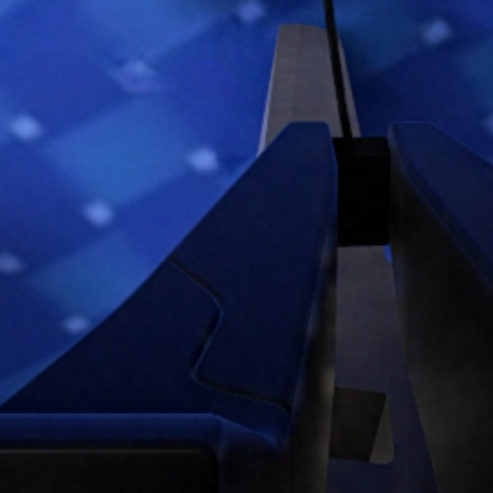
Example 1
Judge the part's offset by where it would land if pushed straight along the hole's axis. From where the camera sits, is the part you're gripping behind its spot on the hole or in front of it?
Behind

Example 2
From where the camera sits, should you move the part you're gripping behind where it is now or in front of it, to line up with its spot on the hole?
In front

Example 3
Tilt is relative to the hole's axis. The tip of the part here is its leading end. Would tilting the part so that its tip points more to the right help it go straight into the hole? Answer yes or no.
no

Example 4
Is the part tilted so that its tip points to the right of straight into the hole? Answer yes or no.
yes

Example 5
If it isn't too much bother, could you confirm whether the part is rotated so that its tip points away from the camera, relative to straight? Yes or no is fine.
No
